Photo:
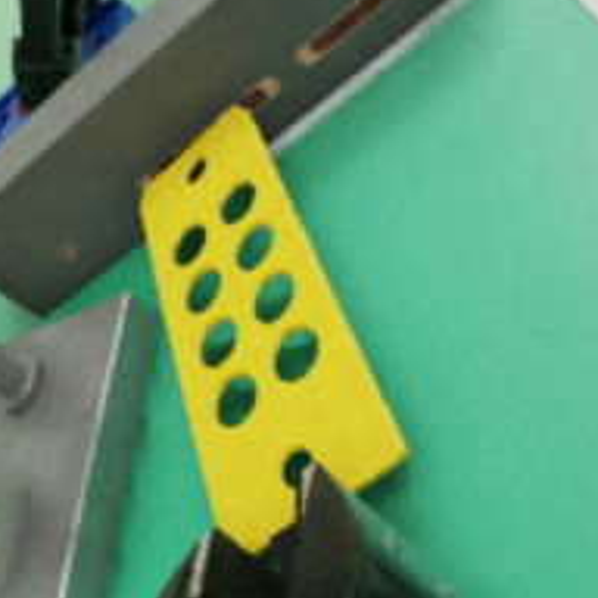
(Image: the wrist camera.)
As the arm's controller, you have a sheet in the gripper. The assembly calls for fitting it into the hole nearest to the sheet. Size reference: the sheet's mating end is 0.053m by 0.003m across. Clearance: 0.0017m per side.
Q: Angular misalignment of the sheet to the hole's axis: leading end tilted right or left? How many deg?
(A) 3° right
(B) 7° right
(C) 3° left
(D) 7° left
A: D
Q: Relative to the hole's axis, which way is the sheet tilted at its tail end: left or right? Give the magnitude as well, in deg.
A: right, 7°
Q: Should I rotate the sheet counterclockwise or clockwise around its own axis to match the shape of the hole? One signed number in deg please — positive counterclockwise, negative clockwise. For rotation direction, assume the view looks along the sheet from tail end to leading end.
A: 0
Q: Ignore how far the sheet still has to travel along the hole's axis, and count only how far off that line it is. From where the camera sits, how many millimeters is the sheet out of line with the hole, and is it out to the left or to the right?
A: 7 mm, to the left
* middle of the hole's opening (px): [207, 137]
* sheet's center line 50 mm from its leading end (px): [219, 241]
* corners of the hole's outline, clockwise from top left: [147, 177], [258, 85], [270, 96], [159, 186]
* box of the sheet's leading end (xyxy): [142, 103, 239, 193]
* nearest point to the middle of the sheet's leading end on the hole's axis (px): [209, 153]
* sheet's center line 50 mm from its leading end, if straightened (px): [198, 246]
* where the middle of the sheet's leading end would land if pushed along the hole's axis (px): [188, 133]
